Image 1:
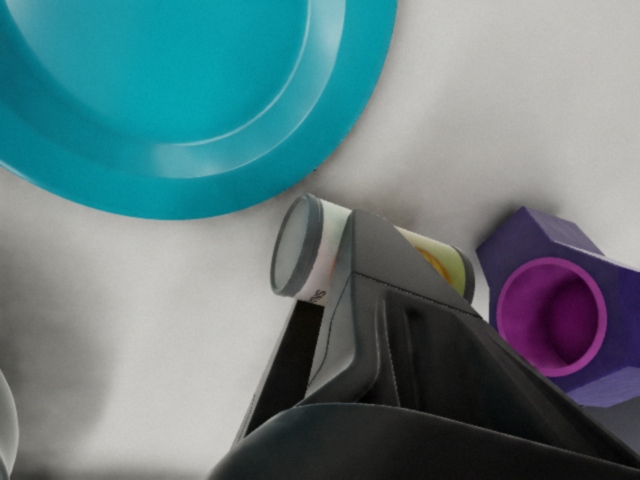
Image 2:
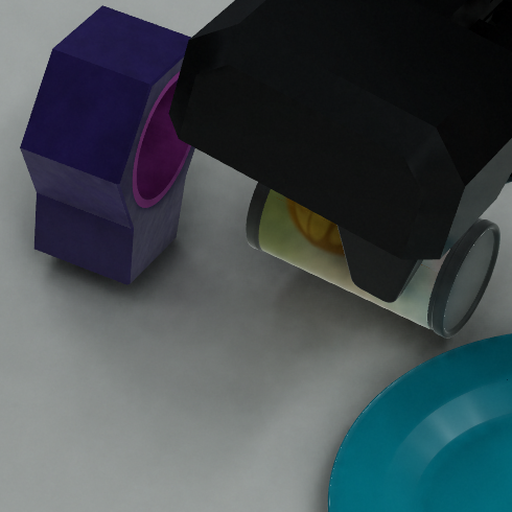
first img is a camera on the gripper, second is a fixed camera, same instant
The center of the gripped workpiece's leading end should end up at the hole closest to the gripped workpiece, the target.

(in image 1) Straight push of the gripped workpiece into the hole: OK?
No. Tilt the gripped workpiece's tail end 3 degrees down in the image, pivoting on its leading end. Shift the gripped workpiece 0.9 mm down in the image and 17.0 mm closer to the camera. Then guide it straight in.
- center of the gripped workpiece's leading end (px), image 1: [440, 289]
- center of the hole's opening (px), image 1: [543, 314]
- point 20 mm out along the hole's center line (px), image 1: [490, 303]
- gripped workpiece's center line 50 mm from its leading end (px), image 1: [290, 246]
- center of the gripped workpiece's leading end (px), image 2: [275, 190]
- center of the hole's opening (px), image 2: [167, 138]
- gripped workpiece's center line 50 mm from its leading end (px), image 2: [469, 276]
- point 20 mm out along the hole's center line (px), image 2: [246, 167]
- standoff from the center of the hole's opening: 22.9 mm
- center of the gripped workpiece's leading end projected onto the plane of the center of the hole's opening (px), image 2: [187, 157]
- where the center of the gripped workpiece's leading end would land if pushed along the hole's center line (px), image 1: [496, 301]

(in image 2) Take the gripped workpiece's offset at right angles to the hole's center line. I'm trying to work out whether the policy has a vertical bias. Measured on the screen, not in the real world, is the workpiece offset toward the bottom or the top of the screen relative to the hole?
Bottom

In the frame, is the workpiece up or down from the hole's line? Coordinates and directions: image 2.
It's down from the line in the frame.
